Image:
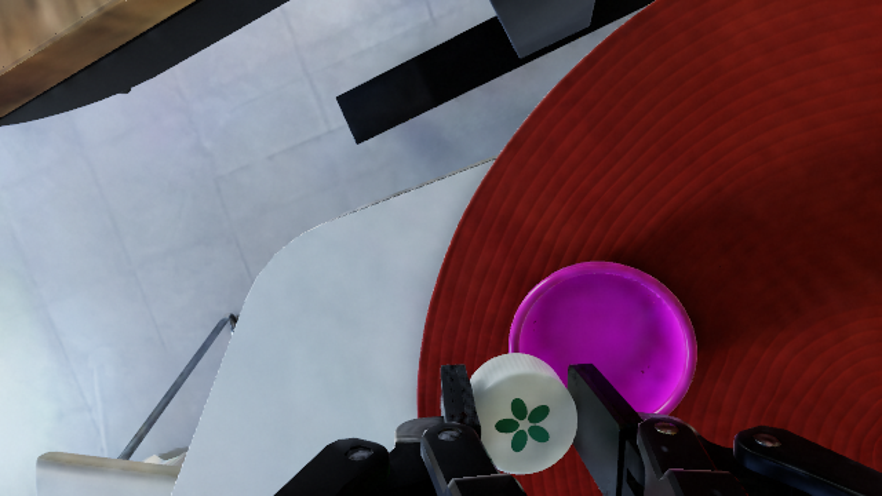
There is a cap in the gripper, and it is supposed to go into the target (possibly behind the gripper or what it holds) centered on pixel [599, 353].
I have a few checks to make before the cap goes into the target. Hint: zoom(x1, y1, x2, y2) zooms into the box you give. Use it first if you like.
zoom(260, 26, 730, 496)
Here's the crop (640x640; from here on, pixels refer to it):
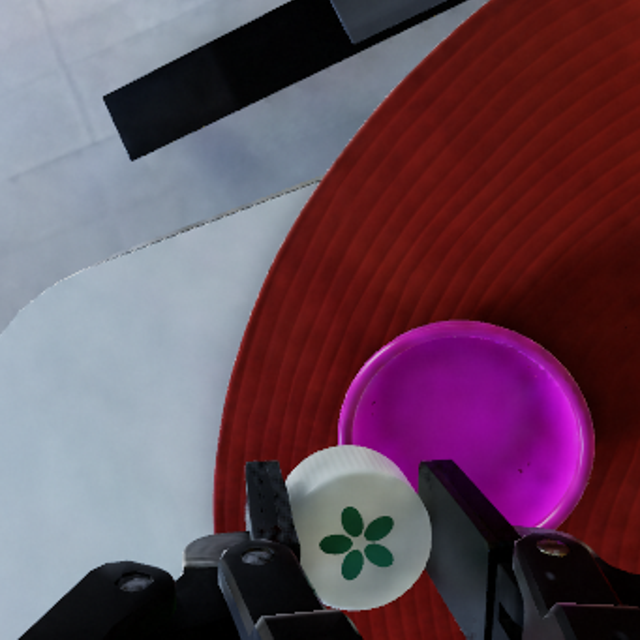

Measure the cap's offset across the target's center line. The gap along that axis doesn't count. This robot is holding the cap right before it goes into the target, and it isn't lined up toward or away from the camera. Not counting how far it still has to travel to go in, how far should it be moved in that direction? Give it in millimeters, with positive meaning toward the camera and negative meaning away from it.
+6.9 mm

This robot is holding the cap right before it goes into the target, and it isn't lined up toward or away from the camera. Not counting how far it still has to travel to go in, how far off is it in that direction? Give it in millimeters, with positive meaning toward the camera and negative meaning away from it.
-6.9 mm

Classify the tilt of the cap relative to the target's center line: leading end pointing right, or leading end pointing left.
left

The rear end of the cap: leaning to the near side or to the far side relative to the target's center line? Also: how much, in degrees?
2° to the near side
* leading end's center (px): (344, 510)
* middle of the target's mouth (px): (462, 445)
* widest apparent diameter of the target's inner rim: 232 px
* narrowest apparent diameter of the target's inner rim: 212 px
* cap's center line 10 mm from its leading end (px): (353, 530)
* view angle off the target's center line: 20°
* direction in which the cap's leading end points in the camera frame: [-0.07, -0.15, 0.99]
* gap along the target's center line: 26.0 mm
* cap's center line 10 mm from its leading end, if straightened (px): (340, 530)
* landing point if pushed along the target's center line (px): (353, 465)
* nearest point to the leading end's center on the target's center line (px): (469, 489)
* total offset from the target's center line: 26.6 mm
